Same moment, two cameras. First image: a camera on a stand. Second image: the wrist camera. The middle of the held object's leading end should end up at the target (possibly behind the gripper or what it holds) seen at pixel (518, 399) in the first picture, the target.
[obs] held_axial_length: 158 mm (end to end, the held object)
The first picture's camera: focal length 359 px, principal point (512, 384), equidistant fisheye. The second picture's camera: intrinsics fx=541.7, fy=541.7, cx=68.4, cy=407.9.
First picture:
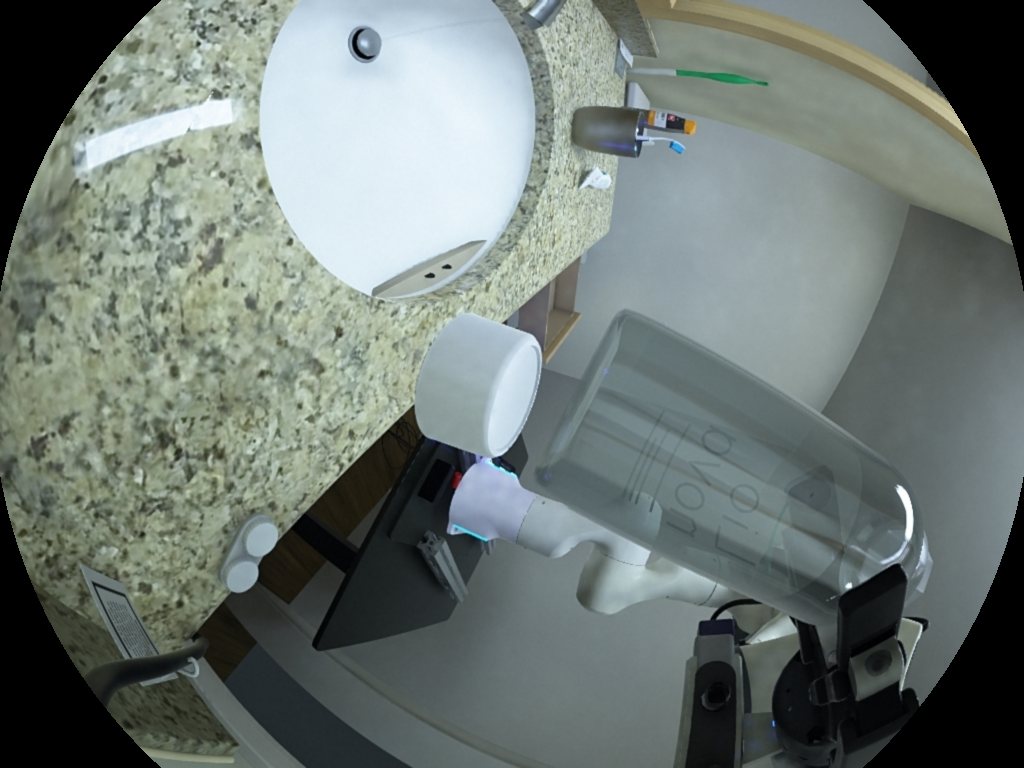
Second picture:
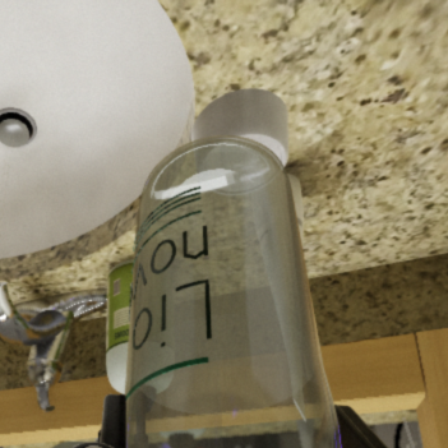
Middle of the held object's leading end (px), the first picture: (577, 394)
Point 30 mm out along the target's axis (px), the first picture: (629, 437)
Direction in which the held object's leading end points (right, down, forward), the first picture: [-0.86, -0.46, 0.22]
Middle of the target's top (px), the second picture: (242, 167)
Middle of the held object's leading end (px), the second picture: (212, 199)
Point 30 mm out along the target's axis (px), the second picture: (247, 232)
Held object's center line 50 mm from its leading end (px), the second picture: (217, 298)
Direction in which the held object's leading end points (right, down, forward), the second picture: [0.10, -0.86, 0.49]
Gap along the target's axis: 13 mm
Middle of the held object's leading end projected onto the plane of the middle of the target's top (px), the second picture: (210, 172)
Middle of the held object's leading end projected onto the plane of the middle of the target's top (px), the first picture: (535, 381)
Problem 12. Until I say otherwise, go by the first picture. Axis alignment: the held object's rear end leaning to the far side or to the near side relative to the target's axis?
Far side
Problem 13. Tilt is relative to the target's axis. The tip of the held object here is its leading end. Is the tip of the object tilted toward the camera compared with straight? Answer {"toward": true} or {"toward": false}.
{"toward": true}
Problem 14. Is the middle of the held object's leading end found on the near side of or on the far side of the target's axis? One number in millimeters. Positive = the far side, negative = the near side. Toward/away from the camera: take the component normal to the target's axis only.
+10
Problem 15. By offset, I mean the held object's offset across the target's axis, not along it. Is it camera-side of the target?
No.
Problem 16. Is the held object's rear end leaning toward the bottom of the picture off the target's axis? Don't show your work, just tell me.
Yes
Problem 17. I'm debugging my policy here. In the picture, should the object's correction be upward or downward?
Downward
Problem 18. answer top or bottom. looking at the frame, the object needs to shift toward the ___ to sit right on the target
bottom
